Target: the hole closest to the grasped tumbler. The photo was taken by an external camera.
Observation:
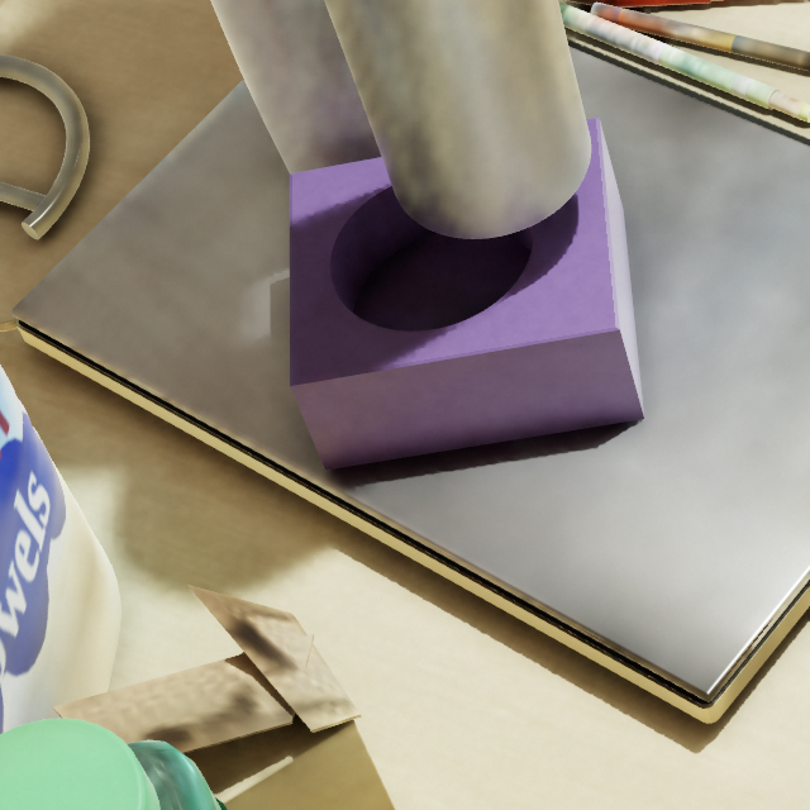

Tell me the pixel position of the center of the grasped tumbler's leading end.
[492, 165]

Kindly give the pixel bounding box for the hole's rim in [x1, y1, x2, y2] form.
[330, 172, 533, 330]

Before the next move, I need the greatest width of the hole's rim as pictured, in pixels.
208 px

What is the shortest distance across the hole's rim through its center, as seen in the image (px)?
152 px

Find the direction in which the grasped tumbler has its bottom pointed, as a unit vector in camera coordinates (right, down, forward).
[0.22, 0.61, 0.76]

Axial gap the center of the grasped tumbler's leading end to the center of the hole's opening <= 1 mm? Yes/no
No

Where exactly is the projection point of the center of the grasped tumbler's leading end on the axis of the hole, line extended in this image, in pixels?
[415, 204]

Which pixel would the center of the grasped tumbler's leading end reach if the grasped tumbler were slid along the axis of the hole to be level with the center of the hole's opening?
[506, 211]

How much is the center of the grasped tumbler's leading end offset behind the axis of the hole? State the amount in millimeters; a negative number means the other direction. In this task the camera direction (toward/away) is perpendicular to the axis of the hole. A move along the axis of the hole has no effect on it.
6.2

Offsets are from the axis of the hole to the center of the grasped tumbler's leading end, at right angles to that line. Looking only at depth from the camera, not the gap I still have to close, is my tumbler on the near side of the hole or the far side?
It's on the far side.

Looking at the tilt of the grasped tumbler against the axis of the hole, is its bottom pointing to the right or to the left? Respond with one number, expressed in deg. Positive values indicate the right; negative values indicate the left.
0
